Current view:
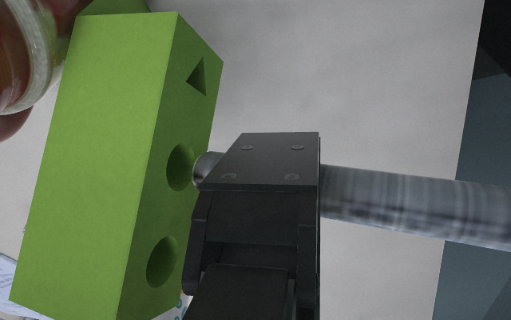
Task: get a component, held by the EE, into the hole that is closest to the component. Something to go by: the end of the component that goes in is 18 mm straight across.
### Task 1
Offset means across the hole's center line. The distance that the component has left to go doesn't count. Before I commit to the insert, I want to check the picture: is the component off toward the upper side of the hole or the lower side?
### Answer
It's off toward the lower side in the picture.

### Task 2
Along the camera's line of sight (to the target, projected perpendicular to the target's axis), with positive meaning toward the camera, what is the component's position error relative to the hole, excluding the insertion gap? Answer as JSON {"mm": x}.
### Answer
{"mm": -3}
